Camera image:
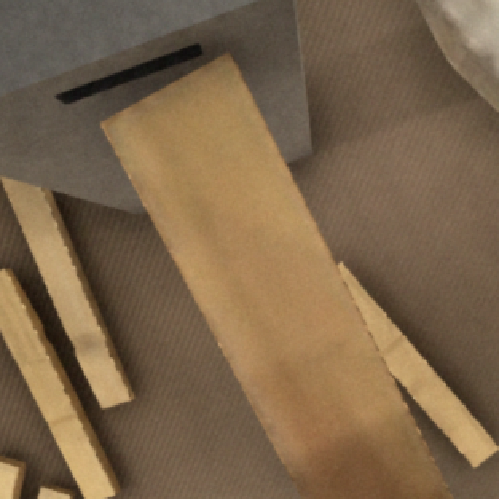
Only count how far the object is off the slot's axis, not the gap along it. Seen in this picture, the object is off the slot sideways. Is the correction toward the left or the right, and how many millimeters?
Toward the left, 4 mm

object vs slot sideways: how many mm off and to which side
4 mm, right

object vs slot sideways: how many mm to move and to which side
4 mm, left

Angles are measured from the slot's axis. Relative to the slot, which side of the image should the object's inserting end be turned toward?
Right

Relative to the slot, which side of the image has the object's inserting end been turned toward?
Left

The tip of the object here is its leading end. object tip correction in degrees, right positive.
8

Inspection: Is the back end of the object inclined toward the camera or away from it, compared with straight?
The back end is inclined 6° toward the camera.

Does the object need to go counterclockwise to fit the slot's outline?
Yes

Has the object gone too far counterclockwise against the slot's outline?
No

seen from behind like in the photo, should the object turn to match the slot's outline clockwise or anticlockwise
anticlockwise
